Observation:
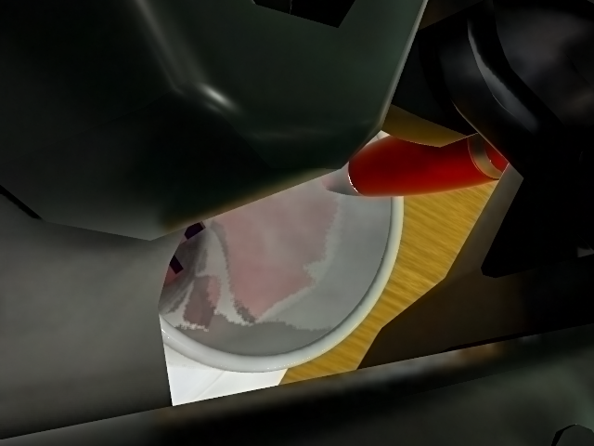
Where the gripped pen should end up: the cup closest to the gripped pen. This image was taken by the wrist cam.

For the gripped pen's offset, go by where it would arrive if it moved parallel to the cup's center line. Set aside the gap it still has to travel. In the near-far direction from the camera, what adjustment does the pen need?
Move it farther from the camera.
